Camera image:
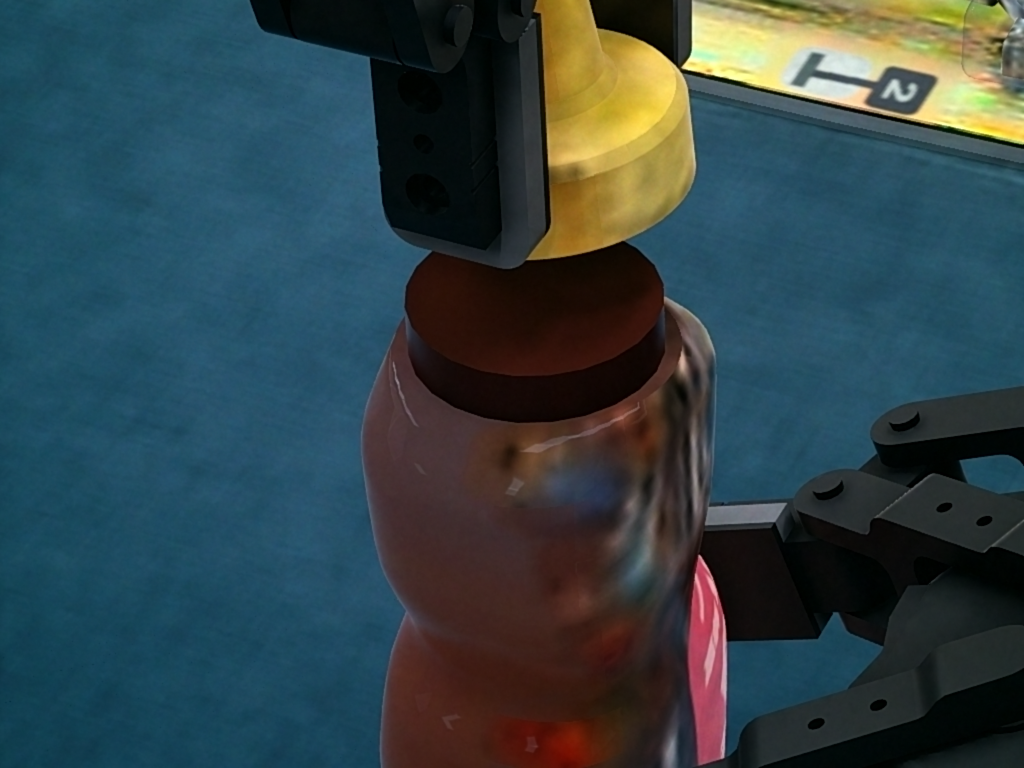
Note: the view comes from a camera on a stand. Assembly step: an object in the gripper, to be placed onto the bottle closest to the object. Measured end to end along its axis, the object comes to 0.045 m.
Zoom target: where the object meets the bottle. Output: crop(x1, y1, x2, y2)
crop(220, 0, 760, 540)
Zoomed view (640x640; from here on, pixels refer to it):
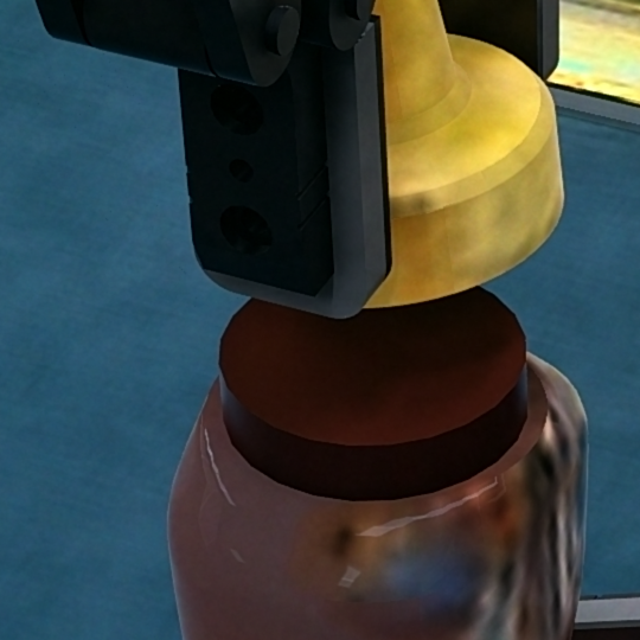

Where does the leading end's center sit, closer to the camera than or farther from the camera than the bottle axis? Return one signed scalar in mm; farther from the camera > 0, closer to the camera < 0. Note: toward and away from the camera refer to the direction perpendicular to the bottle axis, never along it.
11.7

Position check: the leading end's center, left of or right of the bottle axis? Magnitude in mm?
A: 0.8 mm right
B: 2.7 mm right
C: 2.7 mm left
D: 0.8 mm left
B

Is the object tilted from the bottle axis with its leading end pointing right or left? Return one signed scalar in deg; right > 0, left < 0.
3

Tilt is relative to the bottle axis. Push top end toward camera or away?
toward

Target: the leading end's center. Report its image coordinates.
(388, 215)

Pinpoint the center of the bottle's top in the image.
(371, 349)

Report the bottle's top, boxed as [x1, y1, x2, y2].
[218, 258, 526, 445]

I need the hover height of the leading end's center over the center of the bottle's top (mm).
11.0

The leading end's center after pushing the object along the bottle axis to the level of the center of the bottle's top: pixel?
(391, 290)
